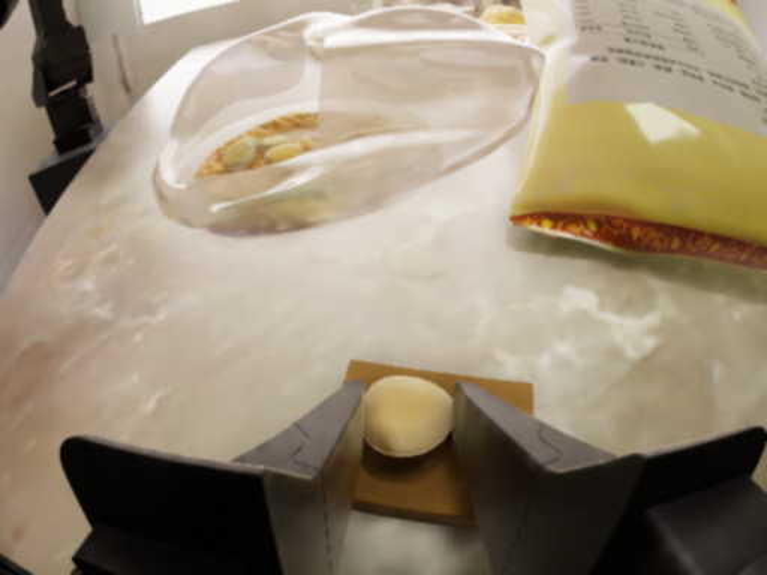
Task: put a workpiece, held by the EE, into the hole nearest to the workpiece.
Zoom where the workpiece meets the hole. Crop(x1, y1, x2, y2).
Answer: crop(310, 320, 500, 510)
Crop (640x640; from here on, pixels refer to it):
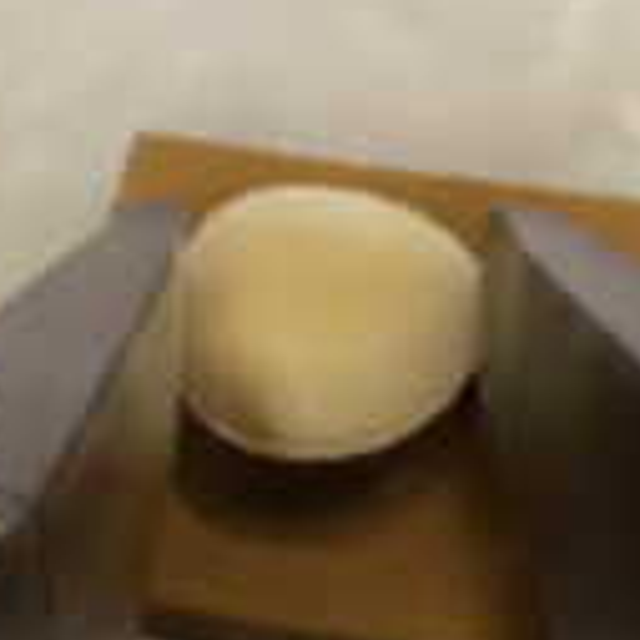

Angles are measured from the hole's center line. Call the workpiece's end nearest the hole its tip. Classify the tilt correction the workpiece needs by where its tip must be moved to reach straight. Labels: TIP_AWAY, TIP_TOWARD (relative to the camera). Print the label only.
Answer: TIP_AWAY

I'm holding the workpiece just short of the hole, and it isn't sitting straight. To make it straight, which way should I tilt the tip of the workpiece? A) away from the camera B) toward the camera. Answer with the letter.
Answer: A

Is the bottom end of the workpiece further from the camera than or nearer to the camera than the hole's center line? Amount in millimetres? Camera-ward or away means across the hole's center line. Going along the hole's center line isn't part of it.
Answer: Further, 2.5 mm

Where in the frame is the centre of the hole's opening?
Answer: (314, 387)

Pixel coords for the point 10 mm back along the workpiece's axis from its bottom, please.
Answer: (330, 273)

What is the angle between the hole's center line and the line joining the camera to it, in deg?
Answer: 25°

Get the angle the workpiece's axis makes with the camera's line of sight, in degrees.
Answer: 36°

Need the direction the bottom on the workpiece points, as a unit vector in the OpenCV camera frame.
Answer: [-0.03, 0.83, 0.56]

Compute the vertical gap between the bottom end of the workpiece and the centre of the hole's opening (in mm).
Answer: 3.9 mm

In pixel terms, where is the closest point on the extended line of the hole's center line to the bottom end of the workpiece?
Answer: (314, 369)

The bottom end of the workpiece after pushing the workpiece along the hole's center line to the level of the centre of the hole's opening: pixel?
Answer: (321, 363)

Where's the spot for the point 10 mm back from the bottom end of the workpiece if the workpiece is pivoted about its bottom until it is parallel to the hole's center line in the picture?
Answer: (325, 289)
